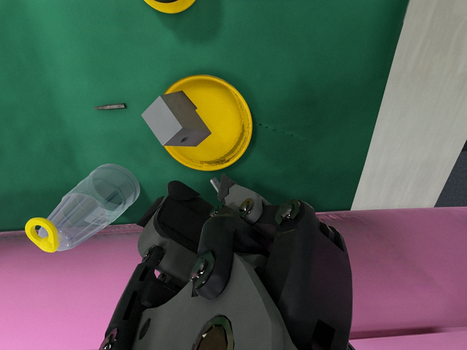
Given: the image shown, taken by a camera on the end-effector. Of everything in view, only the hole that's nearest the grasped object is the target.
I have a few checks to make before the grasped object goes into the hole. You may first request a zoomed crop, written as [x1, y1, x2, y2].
[160, 110, 260, 210]
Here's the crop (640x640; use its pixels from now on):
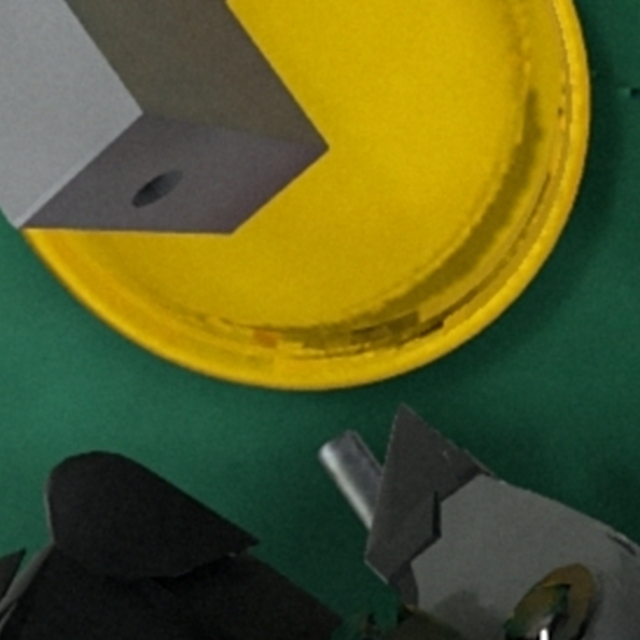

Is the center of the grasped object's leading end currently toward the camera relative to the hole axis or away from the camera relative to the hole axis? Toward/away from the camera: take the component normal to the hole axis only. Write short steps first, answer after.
Leading end at (334,441), hole at (157,188)
Gap along the axis ≈ 33.0 mm
Pushed straight in, it lands at (153,184)
Its miss has a component of 5.4 px toward the camera
Scale that way ≈ 3.29 px/mm
Offset = 5.4 / 3.29 = 1.6 mm
Final answer: toward
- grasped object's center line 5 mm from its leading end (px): (362,480)
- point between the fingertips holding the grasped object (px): (397,525)
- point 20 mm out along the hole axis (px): (265,341)
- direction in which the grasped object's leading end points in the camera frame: [-0.58, -0.81, 0.06]
